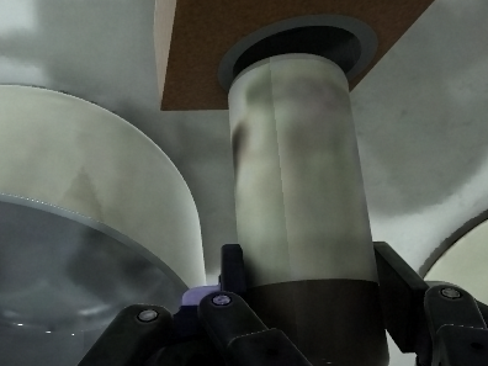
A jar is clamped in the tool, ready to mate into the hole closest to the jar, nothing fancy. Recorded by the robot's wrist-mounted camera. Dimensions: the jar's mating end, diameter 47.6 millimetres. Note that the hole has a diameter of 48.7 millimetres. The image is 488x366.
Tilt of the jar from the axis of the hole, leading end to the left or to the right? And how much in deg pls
4° right
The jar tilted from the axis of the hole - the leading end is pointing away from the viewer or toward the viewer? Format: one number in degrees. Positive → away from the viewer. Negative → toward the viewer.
5
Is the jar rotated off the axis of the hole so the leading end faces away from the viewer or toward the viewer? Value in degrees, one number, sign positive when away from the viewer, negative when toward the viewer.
5
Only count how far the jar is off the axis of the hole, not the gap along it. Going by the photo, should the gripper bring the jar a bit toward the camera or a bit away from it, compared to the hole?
A bit toward the camera, 9.3 mm.
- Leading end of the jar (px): [286, 86]
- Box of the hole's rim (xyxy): [232, 25, 361, 96]
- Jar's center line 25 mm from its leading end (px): [291, 144]
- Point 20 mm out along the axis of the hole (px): [304, 114]
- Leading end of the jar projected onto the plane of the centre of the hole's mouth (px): [285, 80]
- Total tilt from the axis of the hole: 6°
